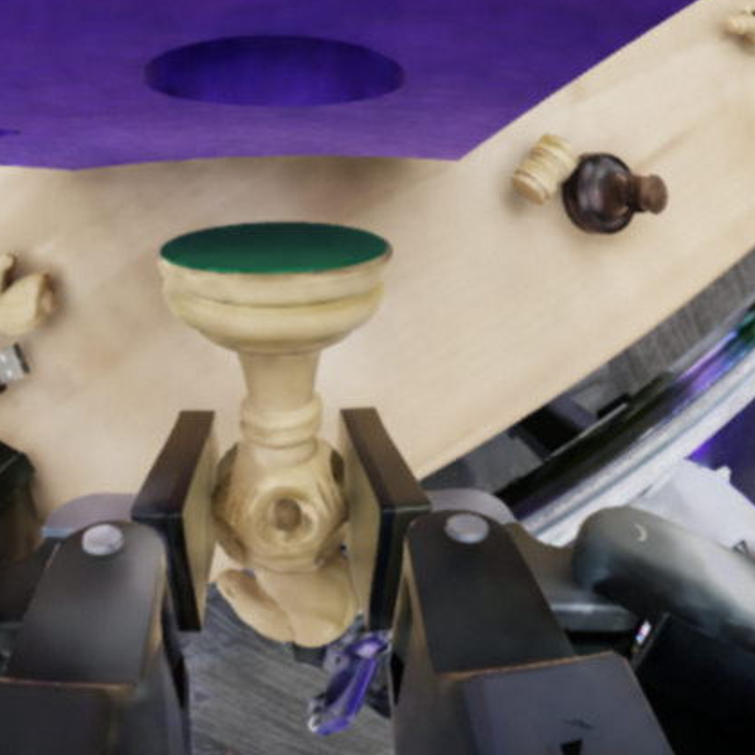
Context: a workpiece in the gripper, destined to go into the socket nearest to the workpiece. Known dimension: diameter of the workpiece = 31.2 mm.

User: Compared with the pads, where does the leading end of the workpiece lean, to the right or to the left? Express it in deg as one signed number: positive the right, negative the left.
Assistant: -1
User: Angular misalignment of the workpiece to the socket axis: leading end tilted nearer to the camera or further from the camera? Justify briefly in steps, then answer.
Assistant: If it were straight, the workpiece would be seen about 93° from end-on
It's seen about 101° from end-on
Its rear end leans 101 - 93 = 8° further from the camera, so its leading end points nearer to the camera
Final answer: nearer
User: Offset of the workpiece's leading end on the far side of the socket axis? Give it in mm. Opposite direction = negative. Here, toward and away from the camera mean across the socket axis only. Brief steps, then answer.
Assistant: Leading end at [274, 239], socket at [273, 79]
Gap along the axis ≈ 20.5 mm
Pushed straight in, it lands at [276, 88]
Its miss has a component of 9.7 px further from the camera
Scale that way ≈ 1.98 px/mm
Offset = 9.7 / 1.98 = 4.9 mm
Final answer: +4.9
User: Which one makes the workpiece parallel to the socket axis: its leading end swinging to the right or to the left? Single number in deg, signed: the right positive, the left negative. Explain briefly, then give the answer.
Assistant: Leading end at [274, 239]
50 mm back along its center line: [283, 522]
If it were straight, that would be at [277, 550]
The difference has a component of 7.5 px to the right
At about 5.77 px/mm, that's 7.5 / 5.77 = 1.3 mm
Its rear end leans asin(1.3 / 50) = 1° that way, so its leading end points to the left
Final answer: +1
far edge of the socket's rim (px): [272, 106]
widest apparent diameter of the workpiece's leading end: 237 px
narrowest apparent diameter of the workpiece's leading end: 48 px
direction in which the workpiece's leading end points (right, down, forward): [0.00, -0.91, -0.42]
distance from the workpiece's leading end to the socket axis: 4.9 mm
